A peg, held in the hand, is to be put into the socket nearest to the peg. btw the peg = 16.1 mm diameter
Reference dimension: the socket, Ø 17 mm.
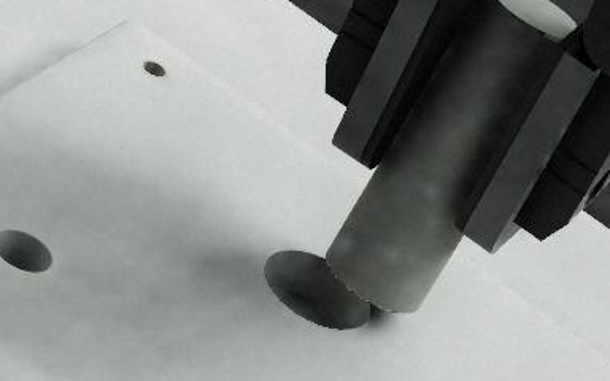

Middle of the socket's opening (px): (317, 288)
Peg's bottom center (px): (371, 282)
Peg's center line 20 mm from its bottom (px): (437, 173)
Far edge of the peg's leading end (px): (380, 265)
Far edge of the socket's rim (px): (333, 262)
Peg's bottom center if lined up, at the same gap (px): (328, 269)
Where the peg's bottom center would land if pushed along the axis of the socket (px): (360, 301)
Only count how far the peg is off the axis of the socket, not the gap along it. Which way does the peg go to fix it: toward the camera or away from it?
Toward the camera, 2.9 mm.
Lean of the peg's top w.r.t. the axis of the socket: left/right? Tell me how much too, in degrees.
1 deg right
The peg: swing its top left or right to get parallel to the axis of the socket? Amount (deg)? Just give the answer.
1 deg left
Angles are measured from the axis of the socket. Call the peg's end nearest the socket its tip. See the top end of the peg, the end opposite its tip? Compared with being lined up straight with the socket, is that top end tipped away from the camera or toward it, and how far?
Away from the camera, 10 degrees.
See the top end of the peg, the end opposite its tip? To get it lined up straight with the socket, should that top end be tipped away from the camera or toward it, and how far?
Toward the camera, 10 degrees.
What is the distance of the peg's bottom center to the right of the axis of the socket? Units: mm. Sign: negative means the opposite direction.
+6.4
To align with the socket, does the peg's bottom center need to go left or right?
Left
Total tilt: 10 deg
